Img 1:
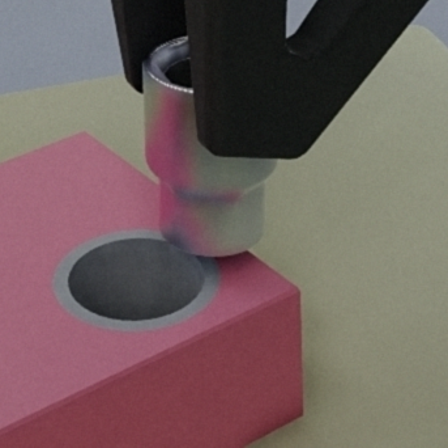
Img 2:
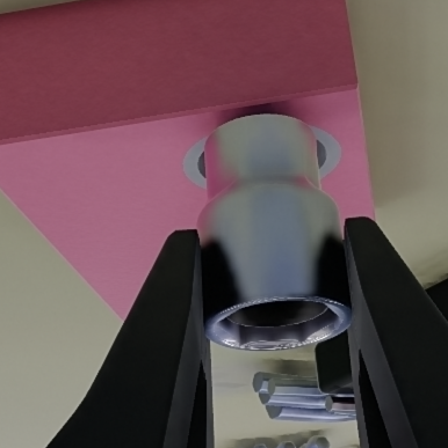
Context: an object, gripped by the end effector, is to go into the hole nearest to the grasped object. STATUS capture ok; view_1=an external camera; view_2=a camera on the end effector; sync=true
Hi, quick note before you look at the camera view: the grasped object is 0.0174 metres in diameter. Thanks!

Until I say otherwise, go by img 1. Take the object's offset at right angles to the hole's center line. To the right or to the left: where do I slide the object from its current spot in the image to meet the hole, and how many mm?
To the left, 11 mm
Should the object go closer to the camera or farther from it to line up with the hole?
Closer
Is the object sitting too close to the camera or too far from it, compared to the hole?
Too far
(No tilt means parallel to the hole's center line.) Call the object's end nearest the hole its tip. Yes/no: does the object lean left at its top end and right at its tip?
no
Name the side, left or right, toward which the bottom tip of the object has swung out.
left
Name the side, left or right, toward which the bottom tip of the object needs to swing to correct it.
right
